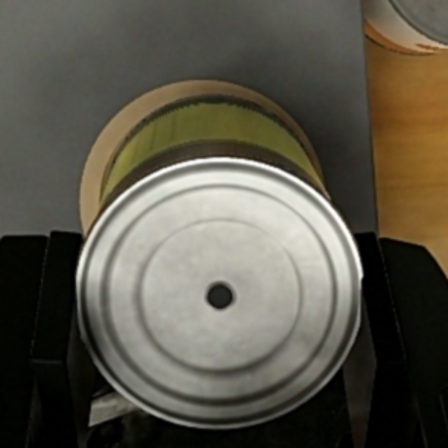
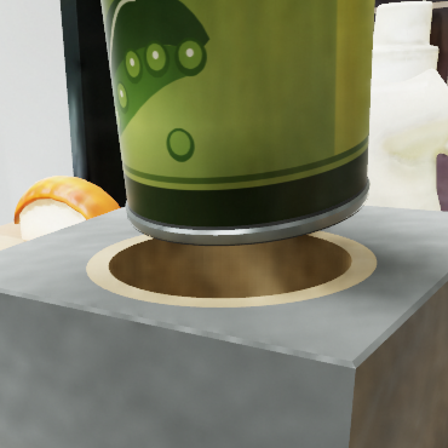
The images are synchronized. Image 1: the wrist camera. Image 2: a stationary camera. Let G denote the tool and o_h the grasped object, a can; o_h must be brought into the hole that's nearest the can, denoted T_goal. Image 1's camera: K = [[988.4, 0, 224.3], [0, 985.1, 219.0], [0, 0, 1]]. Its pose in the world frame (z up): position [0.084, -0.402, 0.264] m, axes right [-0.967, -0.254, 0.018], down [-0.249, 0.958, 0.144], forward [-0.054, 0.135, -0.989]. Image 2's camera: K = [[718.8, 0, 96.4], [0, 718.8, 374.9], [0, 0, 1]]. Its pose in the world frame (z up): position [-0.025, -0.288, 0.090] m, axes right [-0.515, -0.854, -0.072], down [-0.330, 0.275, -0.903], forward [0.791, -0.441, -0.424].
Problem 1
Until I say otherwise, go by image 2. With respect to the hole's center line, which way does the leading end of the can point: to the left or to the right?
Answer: right
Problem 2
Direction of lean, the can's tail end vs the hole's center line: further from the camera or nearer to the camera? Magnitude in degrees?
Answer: nearer, 7°
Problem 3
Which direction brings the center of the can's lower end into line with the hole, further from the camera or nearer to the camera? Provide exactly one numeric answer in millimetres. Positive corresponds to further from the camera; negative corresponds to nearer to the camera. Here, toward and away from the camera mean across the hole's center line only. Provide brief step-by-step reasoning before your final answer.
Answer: Leading end at [243, 200], hole at [226, 258]
Gap along the axis ≈ 10.6 mm
Pushed straight in, it lands at [242, 256]
Its miss has a component of 1.7 px further from the camera
Scale that way ≈ 1.49 px/mm
Offset = 1.7 / 1.49 = 1.1 mm
Answer: -1.1
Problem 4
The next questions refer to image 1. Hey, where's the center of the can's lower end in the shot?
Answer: [212, 197]
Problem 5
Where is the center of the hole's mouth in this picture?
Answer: [202, 203]
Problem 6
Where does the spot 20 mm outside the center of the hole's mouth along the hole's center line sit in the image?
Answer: [202, 216]
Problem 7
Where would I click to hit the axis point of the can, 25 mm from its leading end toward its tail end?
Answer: [214, 231]
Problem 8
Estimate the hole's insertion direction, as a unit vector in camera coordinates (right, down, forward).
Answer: [-0.02, -0.14, 0.99]
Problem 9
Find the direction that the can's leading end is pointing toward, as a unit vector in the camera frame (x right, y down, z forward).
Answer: [-0.03, -0.27, 0.96]
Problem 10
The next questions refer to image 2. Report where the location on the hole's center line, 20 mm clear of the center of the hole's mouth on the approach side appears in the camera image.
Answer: [227, 150]
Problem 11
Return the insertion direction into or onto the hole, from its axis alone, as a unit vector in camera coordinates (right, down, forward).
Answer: [0.07, 0.90, 0.42]
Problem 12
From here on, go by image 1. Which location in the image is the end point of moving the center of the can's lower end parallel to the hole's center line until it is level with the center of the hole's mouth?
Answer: [211, 191]
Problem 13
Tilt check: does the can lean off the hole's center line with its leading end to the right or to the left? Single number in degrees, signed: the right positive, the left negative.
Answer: -1
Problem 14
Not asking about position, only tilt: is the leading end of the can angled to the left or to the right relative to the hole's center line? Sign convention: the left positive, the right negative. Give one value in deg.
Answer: 1
